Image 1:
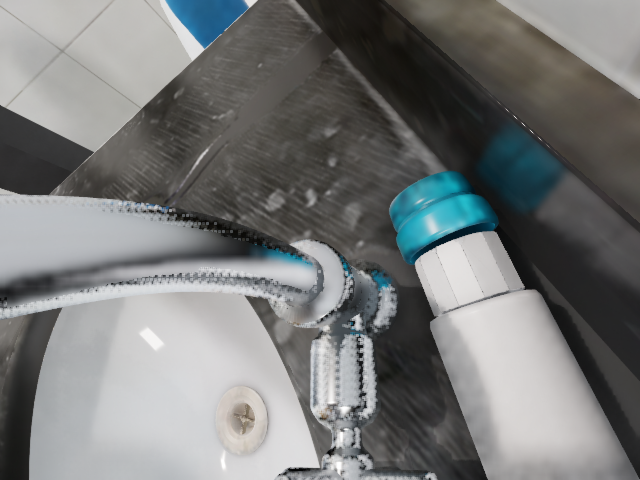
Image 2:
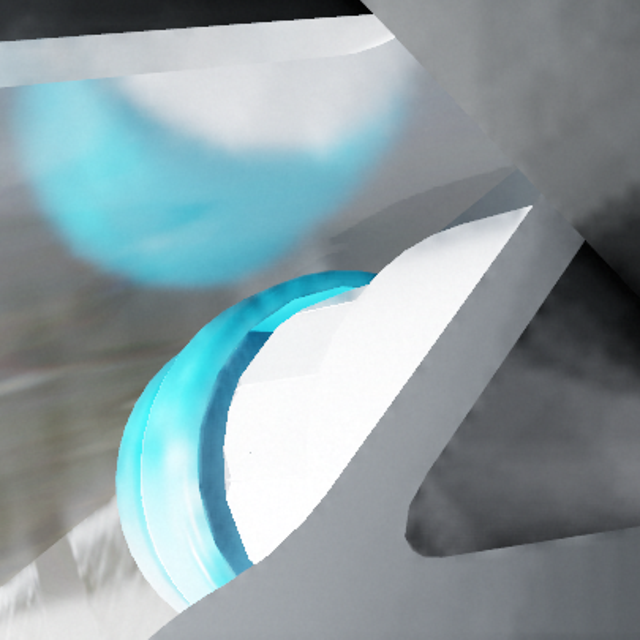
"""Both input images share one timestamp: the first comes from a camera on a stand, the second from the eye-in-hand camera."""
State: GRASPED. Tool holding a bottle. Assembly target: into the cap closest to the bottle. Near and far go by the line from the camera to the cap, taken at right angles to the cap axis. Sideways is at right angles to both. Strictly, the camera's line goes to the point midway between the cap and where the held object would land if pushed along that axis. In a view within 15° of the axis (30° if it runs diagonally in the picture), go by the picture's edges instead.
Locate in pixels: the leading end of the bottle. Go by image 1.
(454, 250)

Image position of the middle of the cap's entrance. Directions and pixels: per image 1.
(451, 244)

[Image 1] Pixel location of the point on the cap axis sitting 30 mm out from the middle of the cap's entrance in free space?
(488, 315)

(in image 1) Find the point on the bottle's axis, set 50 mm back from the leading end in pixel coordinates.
(513, 380)

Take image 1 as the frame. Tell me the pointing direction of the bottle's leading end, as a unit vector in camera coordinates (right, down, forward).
[-0.25, -0.89, 0.38]

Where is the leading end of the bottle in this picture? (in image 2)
(380, 455)

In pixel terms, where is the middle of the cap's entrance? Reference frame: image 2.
(366, 460)

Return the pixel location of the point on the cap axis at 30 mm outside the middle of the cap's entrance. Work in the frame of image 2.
(524, 429)

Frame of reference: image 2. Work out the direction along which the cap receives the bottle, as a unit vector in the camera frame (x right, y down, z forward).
[-0.59, 0.21, 0.78]

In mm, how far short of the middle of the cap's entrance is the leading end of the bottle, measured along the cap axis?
2 mm

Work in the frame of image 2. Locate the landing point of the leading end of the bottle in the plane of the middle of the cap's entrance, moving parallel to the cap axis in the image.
(368, 457)

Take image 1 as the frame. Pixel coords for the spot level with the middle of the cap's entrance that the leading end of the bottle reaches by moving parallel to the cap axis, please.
(451, 244)

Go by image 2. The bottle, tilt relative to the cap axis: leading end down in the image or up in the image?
Up

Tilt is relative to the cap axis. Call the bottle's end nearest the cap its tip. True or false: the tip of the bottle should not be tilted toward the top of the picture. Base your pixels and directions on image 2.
True

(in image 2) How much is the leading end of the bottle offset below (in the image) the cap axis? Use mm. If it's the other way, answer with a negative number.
0
